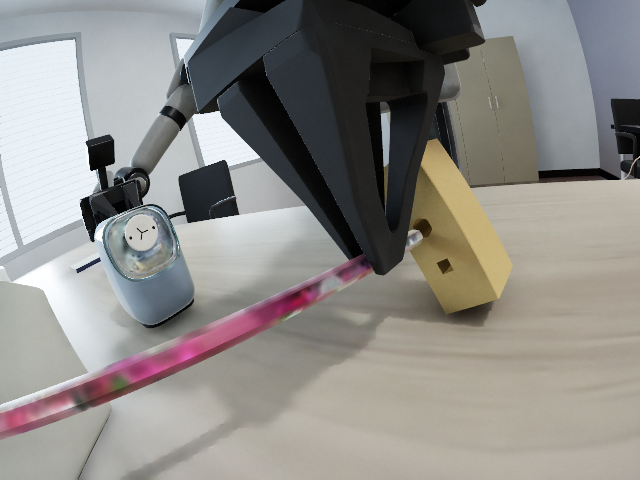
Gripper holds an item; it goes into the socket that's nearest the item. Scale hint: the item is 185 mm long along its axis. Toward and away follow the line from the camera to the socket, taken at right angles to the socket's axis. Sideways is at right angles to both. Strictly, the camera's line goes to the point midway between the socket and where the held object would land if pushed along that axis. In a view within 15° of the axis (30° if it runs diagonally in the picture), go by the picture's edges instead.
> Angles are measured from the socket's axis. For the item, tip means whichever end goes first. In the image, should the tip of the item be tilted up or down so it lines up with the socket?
up
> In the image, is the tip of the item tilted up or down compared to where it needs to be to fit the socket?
down
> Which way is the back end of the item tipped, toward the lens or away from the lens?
Toward the lens
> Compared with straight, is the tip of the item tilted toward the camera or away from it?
The tip is tilted 4° away from the camera.
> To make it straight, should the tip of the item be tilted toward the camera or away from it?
The tip should be tilted 4° toward the camera.
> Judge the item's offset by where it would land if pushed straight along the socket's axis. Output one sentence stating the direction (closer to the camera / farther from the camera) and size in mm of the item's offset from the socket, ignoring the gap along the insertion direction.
The item is 3.5 mm farther from the camera.
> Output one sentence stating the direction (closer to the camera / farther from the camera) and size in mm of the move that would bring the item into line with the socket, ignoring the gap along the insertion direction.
Move it 3.5 mm closer to the camera.
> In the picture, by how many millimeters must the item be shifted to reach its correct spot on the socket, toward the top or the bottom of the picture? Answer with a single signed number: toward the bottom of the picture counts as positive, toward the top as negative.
-1.5 mm
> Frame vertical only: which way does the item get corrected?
Toward the top
